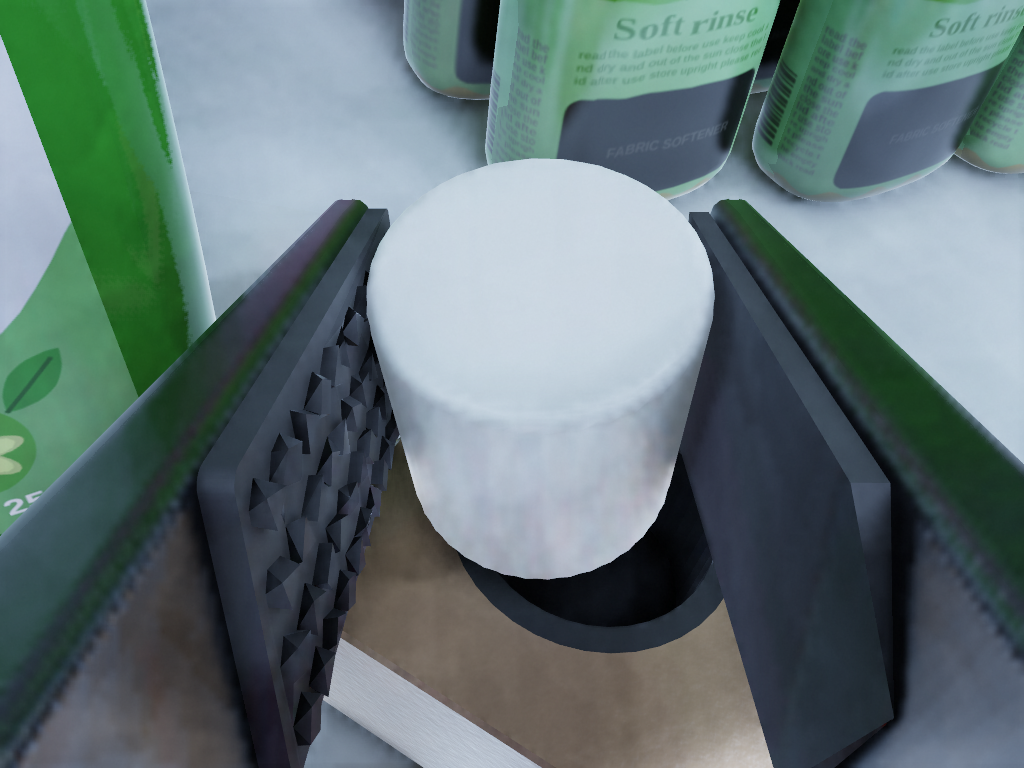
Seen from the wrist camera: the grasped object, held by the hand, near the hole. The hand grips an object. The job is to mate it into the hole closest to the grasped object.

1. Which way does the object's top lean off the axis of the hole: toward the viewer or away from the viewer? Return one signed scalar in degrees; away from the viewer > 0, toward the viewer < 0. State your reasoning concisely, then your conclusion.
If it were straight, the object would be seen about 36° from end-on
It's seen about 28° from end-on
Its top leans 36 - 28 = 8° toward the viewer, so its leading end points away from the viewer
Final answer: -8
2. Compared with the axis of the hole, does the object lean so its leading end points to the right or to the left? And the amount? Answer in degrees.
6° right
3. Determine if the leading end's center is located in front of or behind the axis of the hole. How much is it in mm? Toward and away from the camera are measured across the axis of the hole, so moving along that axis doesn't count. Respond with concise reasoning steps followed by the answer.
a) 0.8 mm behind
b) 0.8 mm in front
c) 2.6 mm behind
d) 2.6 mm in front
Leading end at x=541, y=458, hole at x=595, y=509
Gap along the axis ≈ 11.1 mm
Pushed straight in, it lands at x=530, y=506
Its miss has a component of 17.0 px toward the viewer
Scale that way ≈ 6.47 px/mm
Offset = 17.0 / 6.47 = 2.6 mm
Final answer: d
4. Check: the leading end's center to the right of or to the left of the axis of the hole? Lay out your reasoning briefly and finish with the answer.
Leading end at x=541, y=458, hole at x=595, y=509
Gap along the axis ≈ 11.1 mm
Pushed straight in, it lands at x=530, y=506
Its miss has a component of 63.4 px to the left
Scale that way ≈ 7.66 px/mm
Offset = 63.4 / 7.66 = 8.3 mm
Final answer: left
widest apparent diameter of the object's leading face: 256 px
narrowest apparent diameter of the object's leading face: 227 px
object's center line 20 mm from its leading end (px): x=539, y=364
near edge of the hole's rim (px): x=566, y=620
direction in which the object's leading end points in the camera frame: [0.04, 0.55, 0.84]
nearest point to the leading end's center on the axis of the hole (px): x=612, y=461
